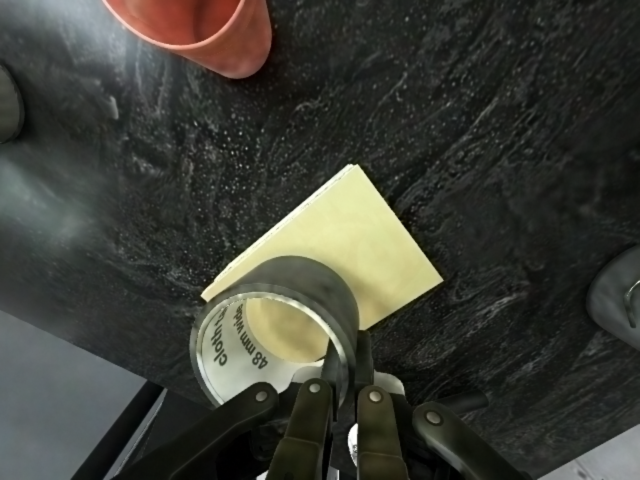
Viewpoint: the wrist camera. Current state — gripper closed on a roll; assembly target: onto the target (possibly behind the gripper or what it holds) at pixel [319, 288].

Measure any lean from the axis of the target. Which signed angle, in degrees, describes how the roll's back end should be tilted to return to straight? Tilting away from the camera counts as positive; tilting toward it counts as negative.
+7°

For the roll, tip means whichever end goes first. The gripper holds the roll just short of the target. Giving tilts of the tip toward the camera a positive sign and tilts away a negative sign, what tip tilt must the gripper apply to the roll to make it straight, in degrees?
+7°

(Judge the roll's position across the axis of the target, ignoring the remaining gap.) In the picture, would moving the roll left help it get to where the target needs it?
No

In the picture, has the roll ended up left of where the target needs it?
Yes

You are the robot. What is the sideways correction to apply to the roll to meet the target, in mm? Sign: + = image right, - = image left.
+15.6 mm

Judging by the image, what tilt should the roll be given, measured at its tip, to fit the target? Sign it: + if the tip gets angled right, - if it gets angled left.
-10°

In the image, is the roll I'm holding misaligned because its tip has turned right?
Yes

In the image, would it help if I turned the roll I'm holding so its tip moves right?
No

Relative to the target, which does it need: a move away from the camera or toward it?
toward

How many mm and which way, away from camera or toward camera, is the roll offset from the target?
9.5 mm away from the camera.

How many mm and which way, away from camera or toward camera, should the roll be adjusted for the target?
9.5 mm toward the camera.
